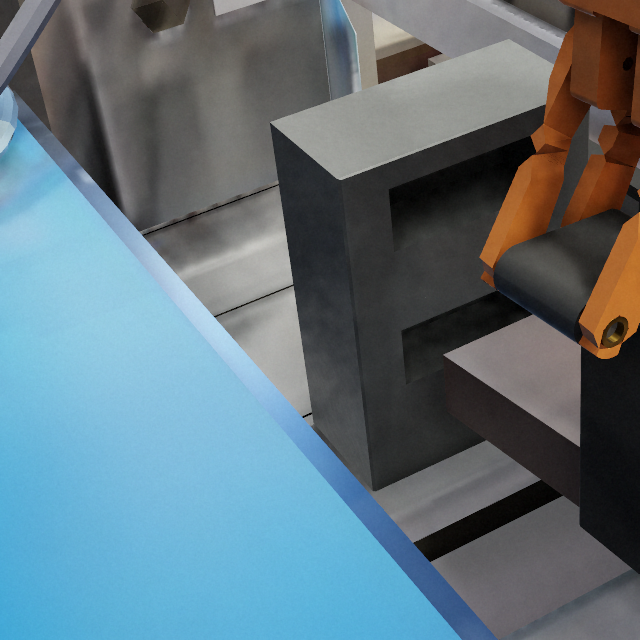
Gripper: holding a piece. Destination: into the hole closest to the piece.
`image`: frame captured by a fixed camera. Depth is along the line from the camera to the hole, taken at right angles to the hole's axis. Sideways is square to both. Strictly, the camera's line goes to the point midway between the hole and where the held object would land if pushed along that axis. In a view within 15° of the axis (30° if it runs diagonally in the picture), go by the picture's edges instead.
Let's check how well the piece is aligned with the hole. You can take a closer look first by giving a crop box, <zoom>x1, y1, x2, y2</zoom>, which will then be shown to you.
<zoom>300, 140, 640, 480</zoom>
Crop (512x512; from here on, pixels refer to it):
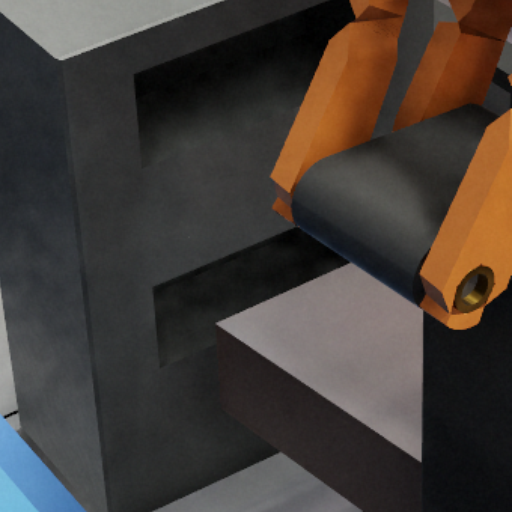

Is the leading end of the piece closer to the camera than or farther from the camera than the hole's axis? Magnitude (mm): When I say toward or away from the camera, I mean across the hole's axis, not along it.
1 mm farther

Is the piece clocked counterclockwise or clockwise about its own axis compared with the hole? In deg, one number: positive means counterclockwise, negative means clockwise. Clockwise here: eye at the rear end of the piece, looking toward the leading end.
-3

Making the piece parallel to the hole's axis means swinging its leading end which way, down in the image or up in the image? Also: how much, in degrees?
7 degrees up
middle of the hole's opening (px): [265, 281]
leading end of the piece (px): [321, 318]
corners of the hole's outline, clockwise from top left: [152, 287], [370, 195], [371, 276], [159, 368]
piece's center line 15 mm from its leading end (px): [379, 354]
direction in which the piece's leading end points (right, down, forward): [-0.53, -0.39, 0.75]
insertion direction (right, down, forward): [-0.47, -0.48, 0.74]
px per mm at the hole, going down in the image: 5.6
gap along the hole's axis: 15 mm
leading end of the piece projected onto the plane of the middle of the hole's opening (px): [274, 277]
